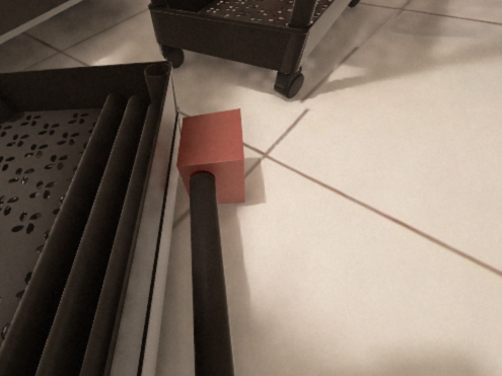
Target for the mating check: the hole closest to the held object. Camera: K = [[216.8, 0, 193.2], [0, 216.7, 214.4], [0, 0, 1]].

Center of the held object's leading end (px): (202, 181)
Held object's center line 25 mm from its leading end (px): (204, 211)
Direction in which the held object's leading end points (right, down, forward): [-0.03, -0.87, 0.49]
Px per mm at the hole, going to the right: 1.3
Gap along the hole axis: 5.3 mm
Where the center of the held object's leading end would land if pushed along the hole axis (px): (202, 175)
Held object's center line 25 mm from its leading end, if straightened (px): (200, 211)

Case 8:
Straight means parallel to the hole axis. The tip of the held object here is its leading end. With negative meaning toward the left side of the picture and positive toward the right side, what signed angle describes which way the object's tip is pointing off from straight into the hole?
-5°

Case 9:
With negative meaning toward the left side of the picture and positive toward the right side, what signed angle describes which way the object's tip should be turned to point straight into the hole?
+5°

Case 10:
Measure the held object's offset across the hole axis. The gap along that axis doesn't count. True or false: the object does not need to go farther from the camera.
False

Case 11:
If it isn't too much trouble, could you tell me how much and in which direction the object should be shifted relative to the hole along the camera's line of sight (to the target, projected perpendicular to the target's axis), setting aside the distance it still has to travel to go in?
4.5 mm away from the camera

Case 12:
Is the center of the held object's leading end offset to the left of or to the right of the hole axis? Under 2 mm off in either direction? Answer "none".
none

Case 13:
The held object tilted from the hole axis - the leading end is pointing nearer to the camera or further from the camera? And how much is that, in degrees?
Nearer, 1°
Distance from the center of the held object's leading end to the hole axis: 4.5 mm
